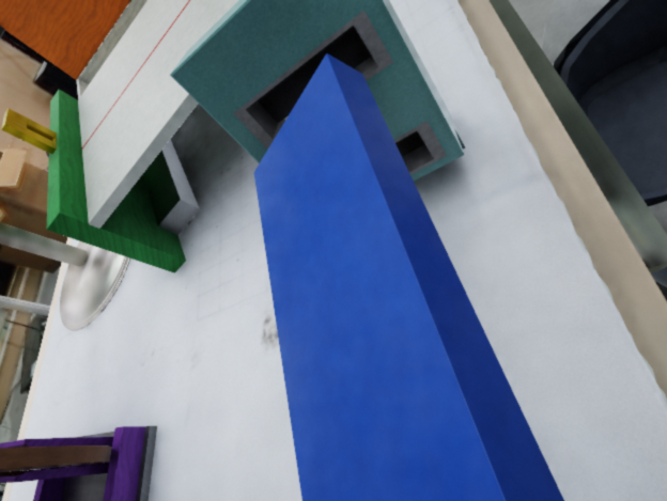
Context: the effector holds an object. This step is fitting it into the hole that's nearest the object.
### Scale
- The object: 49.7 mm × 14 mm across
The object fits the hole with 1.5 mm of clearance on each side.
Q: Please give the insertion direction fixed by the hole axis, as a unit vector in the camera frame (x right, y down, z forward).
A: [0.02, -0.74, 0.67]
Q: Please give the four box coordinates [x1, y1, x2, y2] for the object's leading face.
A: [253, 52, 363, 182]
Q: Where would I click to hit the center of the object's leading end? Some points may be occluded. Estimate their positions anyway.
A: (303, 127)
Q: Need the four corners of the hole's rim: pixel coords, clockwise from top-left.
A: (245, 109), (353, 25), (378, 66), (273, 140)
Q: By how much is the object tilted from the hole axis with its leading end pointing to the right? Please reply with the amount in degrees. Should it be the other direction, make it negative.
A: -15
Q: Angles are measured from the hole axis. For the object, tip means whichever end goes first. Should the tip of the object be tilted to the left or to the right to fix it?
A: The tip should be tilted to the right.
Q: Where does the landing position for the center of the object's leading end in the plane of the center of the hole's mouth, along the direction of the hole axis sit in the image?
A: (308, 89)
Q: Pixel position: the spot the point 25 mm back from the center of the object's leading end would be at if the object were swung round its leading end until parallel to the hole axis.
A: (297, 170)
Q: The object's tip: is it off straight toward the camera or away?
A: Toward, by 6°.
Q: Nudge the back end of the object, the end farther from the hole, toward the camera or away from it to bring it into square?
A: Toward the camera
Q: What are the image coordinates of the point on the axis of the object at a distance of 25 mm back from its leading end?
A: (317, 178)
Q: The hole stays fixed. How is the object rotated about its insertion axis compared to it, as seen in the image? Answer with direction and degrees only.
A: counterclockwise 21 degrees
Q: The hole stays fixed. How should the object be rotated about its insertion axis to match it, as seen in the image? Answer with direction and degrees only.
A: clockwise 21 degrees
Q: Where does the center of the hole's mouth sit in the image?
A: (308, 89)
